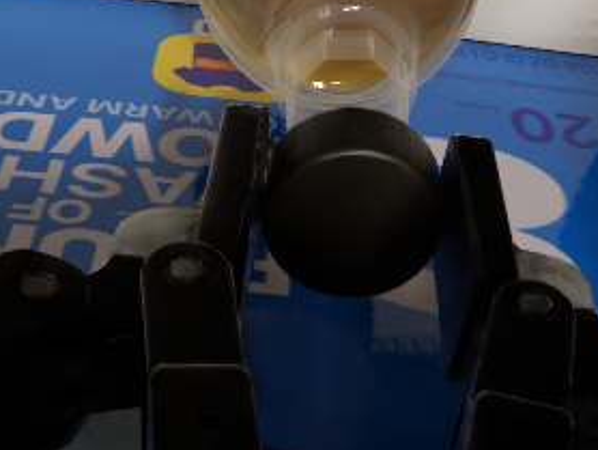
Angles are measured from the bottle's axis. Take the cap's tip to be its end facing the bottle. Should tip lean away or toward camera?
toward
